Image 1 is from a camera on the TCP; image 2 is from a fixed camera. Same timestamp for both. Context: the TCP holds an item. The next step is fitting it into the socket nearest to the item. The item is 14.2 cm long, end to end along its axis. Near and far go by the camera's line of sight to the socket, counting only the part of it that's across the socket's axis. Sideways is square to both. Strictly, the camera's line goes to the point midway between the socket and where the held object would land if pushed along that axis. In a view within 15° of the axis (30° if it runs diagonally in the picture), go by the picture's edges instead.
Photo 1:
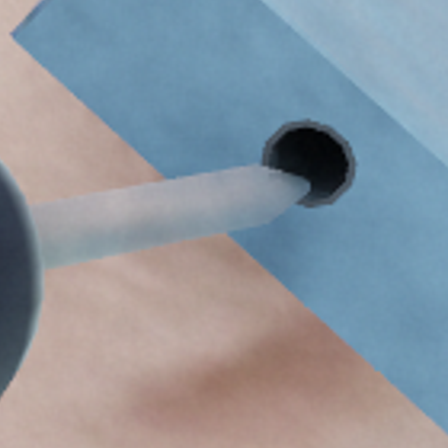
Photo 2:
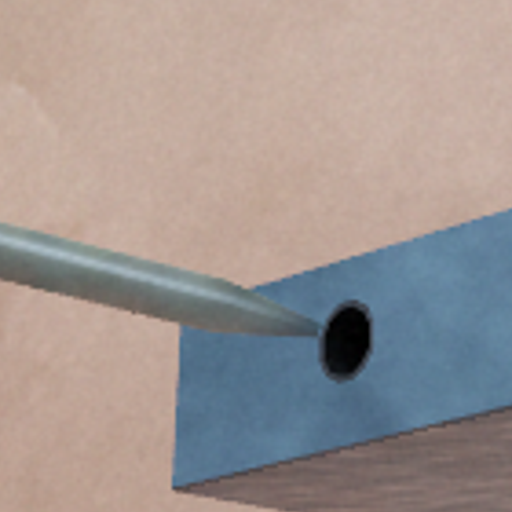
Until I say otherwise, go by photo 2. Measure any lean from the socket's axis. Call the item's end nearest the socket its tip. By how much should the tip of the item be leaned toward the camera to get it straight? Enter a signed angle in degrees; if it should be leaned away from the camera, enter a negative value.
-20°
